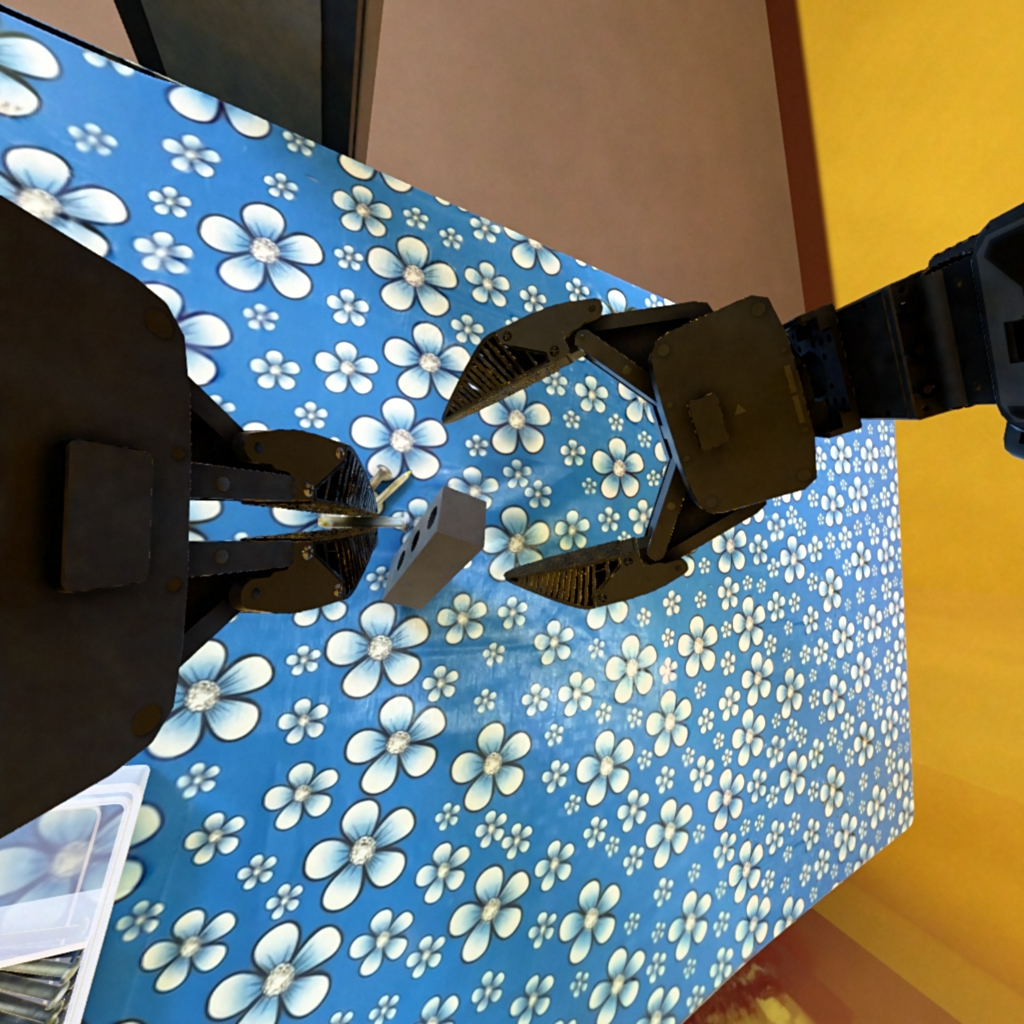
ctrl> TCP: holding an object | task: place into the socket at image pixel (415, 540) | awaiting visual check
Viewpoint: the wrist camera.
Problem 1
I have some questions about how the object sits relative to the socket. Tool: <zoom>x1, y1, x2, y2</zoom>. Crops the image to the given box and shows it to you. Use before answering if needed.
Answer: <zoom>320, 460, 440, 580</zoom>
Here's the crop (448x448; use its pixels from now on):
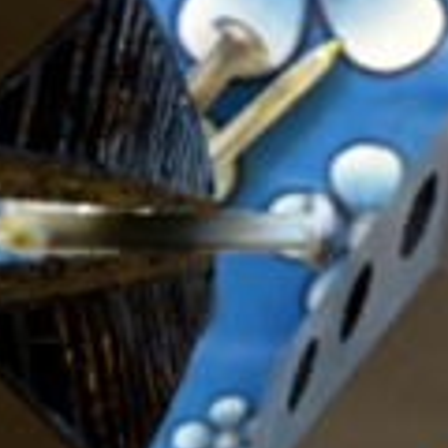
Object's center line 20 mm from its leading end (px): (192, 232)
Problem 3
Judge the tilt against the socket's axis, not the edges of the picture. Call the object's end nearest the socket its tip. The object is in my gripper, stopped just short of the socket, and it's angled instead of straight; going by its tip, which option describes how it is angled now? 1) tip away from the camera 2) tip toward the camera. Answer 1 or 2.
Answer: 1
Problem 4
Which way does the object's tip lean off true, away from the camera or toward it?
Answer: Away
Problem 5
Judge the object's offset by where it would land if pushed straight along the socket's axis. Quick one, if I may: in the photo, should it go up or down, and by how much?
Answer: Down, 8.9 mm
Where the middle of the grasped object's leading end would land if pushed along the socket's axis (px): (372, 244)
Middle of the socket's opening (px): (356, 301)
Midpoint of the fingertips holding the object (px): (186, 231)
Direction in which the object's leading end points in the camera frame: [0.85, 0.01, 0.52]
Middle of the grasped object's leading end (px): (332, 231)
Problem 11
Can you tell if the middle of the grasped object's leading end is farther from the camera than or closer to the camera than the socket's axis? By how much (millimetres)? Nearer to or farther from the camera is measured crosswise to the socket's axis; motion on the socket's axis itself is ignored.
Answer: Can't tell exactly from this view: probably between 1.0 mm closer and 10.0 mm farther. A closer look or another angle would help.
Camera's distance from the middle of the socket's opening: 21.2 cm
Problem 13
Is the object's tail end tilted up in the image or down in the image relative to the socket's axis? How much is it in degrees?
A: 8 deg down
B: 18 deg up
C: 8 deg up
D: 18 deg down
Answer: D
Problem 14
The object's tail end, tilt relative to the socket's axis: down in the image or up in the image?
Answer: Down
